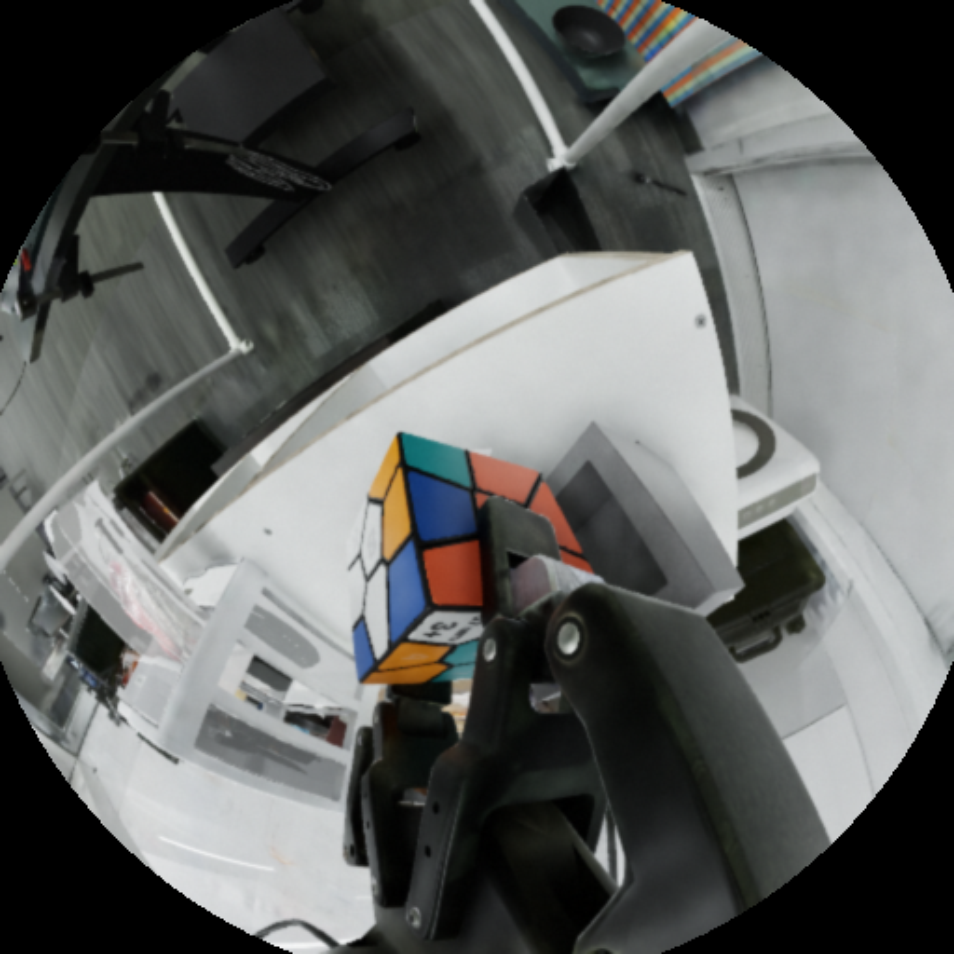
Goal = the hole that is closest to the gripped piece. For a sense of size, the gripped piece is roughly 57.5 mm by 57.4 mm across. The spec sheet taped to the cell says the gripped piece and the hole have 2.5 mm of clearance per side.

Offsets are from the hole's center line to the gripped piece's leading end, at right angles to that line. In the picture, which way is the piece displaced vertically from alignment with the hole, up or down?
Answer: Down

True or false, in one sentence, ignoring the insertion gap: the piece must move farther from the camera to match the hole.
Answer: False, it must not move farther from the camera.
